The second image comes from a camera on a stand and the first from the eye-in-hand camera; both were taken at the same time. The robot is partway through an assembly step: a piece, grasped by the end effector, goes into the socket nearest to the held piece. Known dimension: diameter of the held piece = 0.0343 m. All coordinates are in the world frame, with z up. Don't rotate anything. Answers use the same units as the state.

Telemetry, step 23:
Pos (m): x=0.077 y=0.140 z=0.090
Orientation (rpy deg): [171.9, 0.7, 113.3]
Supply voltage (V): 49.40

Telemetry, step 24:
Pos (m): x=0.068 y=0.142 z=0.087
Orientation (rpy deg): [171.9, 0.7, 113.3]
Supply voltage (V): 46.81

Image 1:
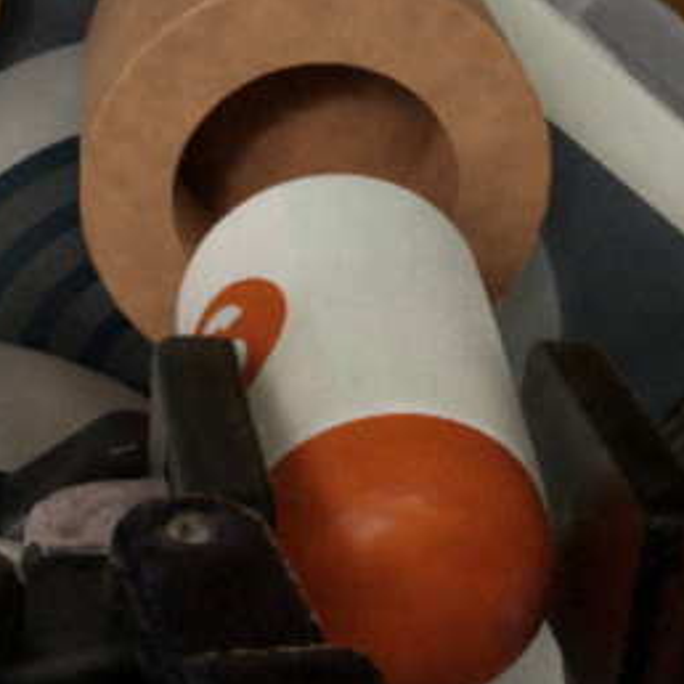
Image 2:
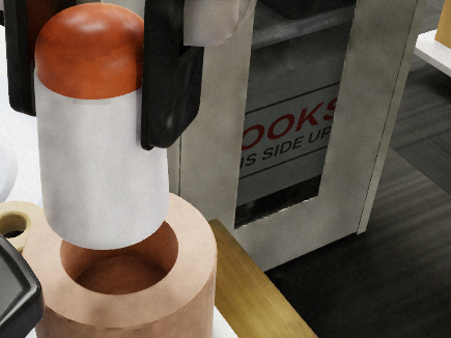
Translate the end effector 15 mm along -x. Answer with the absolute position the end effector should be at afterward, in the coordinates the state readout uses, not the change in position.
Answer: x=0.053 y=0.142 z=0.087
